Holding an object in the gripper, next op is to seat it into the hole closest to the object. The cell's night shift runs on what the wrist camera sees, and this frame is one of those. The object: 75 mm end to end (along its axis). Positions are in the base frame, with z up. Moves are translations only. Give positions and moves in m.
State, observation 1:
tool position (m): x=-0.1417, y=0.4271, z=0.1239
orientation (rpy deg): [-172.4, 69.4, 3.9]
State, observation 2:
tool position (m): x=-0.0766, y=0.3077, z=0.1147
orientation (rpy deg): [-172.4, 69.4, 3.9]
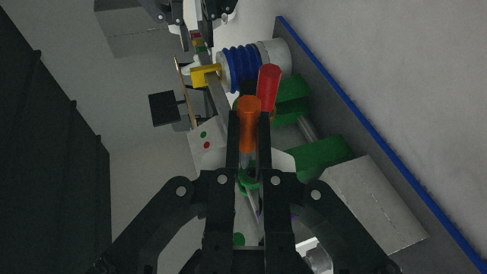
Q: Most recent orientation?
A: [-172.4, 69.4, 3.9]
